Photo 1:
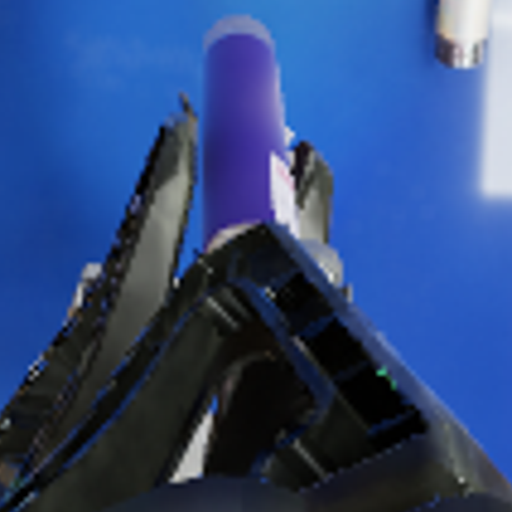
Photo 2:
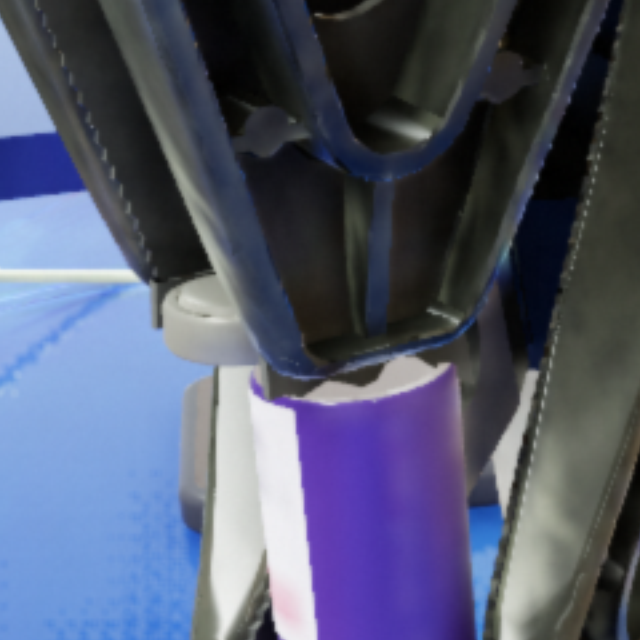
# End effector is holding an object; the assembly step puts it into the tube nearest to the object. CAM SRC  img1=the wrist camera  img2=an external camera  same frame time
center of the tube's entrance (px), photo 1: [251, 261]
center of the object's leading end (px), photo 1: [306, 265]
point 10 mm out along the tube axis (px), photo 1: [255, 310]
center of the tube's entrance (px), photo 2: [352, 365]
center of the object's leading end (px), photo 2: [235, 342]
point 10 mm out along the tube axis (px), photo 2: [336, 208]
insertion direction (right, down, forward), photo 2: [0.14, 0.89, 0.43]
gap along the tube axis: 2 mm
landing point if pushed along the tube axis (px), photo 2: [240, 378]
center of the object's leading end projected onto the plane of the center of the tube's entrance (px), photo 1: [304, 254]

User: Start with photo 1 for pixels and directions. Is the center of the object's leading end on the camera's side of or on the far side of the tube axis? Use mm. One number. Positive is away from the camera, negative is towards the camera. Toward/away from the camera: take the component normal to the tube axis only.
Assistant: 0

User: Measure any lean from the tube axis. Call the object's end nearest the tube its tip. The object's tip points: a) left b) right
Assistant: b

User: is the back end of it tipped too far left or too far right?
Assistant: left

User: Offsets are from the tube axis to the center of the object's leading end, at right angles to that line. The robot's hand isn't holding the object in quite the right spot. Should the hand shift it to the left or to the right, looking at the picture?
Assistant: It should shift it to the left.
